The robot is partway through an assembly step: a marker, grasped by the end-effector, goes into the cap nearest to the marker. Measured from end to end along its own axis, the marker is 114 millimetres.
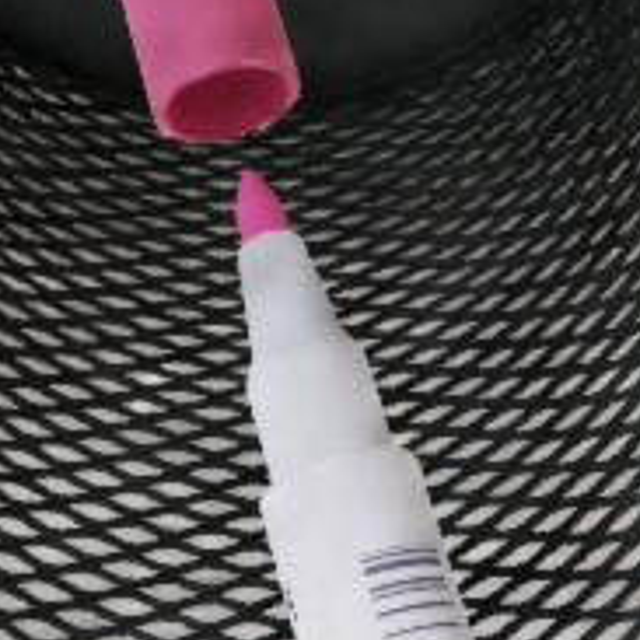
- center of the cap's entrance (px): x=228, y=103
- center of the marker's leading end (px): x=247, y=171
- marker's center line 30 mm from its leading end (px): x=362, y=564
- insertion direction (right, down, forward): [-0.29, -0.85, 0.44]
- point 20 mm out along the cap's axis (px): x=299, y=351
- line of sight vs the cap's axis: 60 degrees
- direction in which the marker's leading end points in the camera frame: [-0.30, -0.85, 0.43]
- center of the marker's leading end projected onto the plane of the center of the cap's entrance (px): x=230, y=113
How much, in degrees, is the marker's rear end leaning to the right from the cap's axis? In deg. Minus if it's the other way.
0
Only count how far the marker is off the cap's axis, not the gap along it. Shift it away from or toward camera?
Toward
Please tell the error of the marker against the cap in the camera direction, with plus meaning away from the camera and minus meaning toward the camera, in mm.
+2 mm
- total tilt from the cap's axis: 0 degrees
